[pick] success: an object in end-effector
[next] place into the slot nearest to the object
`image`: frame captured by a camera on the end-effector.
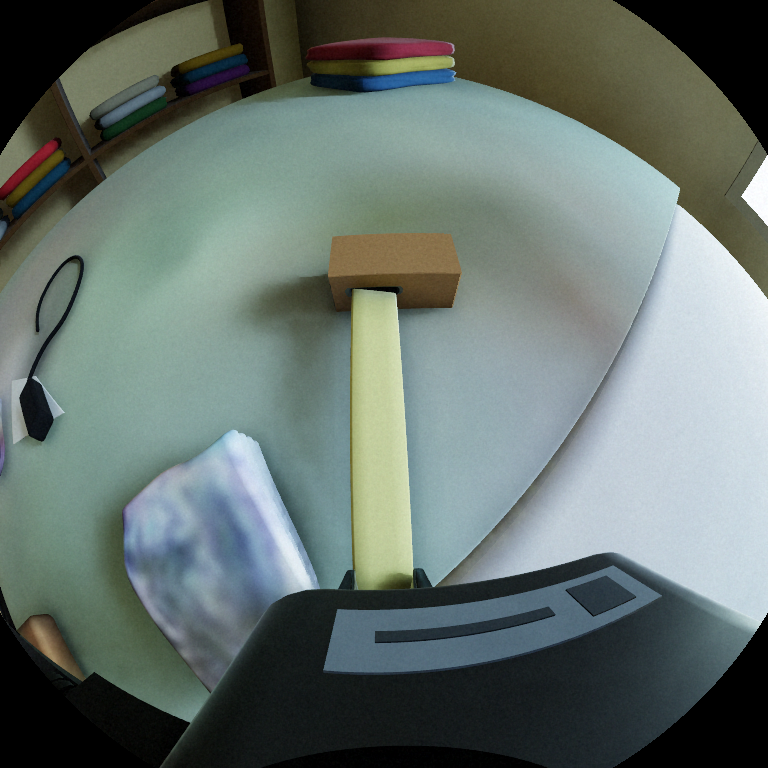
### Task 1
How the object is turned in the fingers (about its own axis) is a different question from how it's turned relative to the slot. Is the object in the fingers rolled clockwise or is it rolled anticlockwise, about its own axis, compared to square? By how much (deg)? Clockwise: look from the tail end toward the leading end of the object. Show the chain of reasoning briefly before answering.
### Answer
Across its leading end, its midline runs from (352, 290) to (395, 294)
Square in the fingers, that would run from (351, 293) to (396, 291)
So it's rolled about 12° clockwise
Final answer: 12° clockwise
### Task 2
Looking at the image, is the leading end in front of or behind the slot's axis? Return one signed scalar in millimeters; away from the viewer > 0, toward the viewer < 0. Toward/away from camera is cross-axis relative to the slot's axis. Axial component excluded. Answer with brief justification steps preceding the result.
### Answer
Leading end at (374, 292), slot at (374, 291)
Gap along the axis ≈ 2.3 mm
Pushed straight in, it lands at (374, 289)
Its miss has a component of 1.9 px toward the viewer
Scale that way ≈ 1.11 px/mm
Offset = 1.9 / 1.11 = 1.7 mm
Final answer: -1.7
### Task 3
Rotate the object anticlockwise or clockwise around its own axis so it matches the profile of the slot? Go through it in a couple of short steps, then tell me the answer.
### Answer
Across its leading end, its midline runs from (352, 290) to (395, 294)
Matched to the slot, that would run from (351, 293) to (396, 291)
So it's rolled about 12° clockwise
Final answer: Anticlockwise
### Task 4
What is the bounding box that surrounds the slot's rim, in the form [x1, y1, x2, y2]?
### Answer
[348, 286, 399, 296]
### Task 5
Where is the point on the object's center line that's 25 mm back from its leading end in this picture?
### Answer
(375, 326)
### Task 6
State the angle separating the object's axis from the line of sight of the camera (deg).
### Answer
49
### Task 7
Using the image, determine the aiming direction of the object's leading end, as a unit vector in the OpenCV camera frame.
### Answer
[-0.04, -0.91, 0.41]
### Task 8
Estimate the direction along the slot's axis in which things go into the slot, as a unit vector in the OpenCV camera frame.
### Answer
[-0.04, -0.91, 0.41]
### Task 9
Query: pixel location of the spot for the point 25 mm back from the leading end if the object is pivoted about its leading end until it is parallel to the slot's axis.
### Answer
(375, 326)
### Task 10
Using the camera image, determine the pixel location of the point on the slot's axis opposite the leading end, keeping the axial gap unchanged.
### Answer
(374, 294)
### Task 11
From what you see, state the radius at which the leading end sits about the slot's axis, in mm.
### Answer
1.7
